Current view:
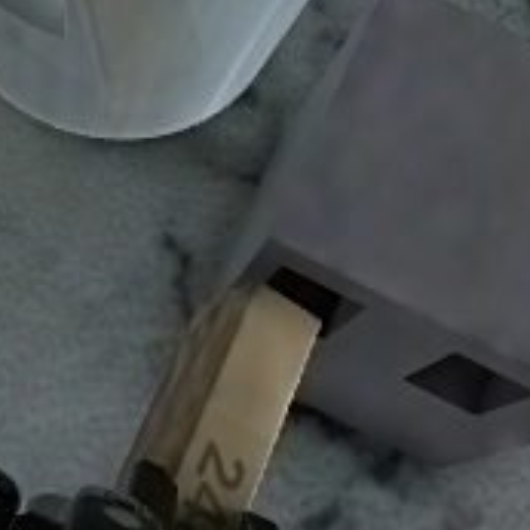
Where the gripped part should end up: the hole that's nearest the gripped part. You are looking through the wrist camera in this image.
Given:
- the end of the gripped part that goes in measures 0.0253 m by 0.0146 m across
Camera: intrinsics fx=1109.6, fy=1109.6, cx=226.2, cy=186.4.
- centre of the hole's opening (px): (304, 304)
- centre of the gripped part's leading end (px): (256, 313)
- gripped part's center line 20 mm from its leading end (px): (212, 412)
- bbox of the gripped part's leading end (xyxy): [194, 277, 324, 345]
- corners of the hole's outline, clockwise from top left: (282, 264), (367, 307), (323, 340), (247, 302)
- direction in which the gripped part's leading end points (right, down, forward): [0.39, -0.79, 0.48]
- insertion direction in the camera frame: [0.41, -0.83, 0.39]
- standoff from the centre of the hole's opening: 5.3 mm
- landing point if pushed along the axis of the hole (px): (268, 287)
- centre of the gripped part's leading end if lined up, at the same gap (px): (292, 330)
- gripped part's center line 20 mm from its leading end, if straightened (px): (210, 414)
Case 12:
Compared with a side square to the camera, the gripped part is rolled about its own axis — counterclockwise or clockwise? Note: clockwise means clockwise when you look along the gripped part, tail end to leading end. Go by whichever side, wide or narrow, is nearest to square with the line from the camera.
clockwise
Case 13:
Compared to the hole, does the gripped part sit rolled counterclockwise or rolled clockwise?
clockwise
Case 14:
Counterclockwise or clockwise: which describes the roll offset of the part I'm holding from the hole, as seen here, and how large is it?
Clockwise, 14.6°.
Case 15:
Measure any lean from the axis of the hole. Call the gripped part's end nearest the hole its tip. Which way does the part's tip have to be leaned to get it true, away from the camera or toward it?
Toward
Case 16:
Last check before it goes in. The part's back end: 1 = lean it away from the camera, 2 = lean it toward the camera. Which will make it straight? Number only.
1
